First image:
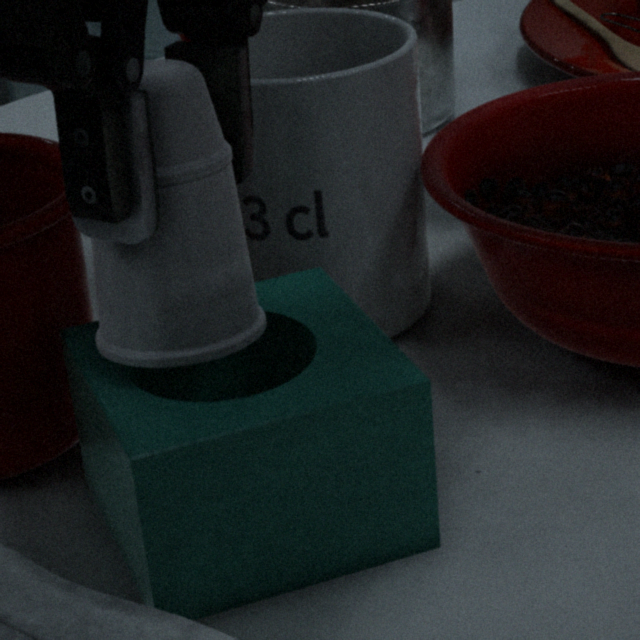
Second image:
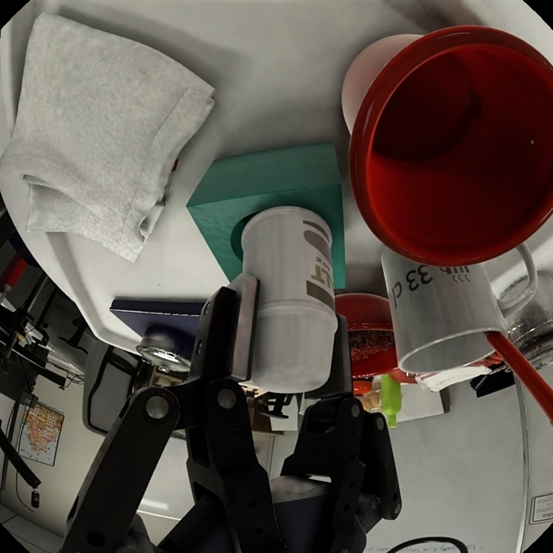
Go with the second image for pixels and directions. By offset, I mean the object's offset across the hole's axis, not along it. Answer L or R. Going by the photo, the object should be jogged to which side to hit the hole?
L

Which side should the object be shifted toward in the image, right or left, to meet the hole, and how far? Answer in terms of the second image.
Left, 5.0 mm

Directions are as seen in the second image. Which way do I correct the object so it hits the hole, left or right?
left

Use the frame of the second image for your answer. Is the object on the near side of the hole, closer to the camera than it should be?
Yes

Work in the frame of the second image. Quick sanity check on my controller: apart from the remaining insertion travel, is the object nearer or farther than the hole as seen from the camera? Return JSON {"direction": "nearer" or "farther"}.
{"direction": "nearer"}

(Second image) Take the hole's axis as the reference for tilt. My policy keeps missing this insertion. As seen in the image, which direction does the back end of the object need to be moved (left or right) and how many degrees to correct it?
Left, 5.8 degrees

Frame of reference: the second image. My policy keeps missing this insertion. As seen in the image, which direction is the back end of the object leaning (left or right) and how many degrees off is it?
Right, 5.8 degrees

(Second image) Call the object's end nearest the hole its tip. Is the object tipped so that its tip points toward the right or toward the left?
Its tip points toward the left.
